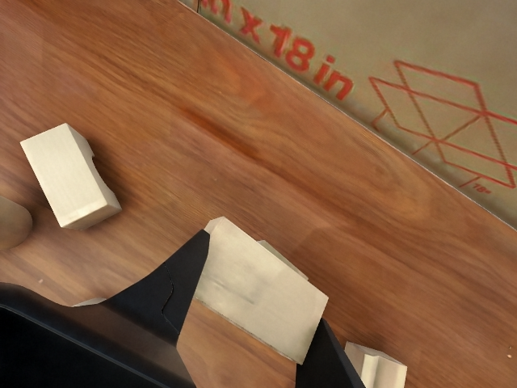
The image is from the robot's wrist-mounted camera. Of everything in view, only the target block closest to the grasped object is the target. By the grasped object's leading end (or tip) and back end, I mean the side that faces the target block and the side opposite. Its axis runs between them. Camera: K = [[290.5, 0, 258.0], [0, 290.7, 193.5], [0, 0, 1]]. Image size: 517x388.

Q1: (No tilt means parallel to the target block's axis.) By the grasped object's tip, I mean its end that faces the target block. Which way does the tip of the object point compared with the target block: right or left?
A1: Left
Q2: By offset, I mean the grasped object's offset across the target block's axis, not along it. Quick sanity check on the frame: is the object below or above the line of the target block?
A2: Below
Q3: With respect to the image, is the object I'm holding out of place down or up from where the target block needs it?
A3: down
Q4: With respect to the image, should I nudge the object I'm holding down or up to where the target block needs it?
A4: up
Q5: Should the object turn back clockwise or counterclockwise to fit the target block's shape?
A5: clockwise
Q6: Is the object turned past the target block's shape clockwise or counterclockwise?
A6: counterclockwise
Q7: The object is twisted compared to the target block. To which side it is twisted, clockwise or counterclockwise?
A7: Counterclockwise
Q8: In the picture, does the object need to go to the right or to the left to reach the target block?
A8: It needs to go to the right.
